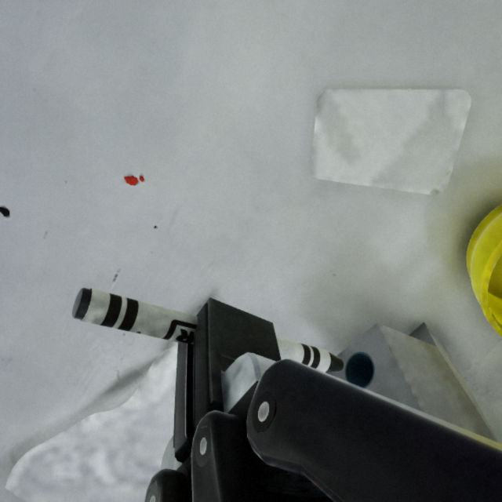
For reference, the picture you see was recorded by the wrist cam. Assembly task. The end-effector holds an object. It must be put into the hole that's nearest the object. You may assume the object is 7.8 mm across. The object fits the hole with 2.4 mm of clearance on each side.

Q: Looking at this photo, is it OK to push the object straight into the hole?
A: Not yet. Shift the object 3.4 mm away from the camera. Then push it straight in.
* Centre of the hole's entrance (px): [359, 370]
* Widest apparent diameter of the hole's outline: 35 px
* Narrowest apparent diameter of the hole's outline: 27 px
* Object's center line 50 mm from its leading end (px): [217, 336]
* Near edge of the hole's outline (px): [372, 374]
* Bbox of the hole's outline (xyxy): [346, 353, 373, 388]
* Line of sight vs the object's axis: 43°
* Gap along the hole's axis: 14.0 mm
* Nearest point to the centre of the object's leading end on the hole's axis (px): [333, 362]
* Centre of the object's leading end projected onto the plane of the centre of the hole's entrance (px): [366, 373]
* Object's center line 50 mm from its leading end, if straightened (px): [219, 330]
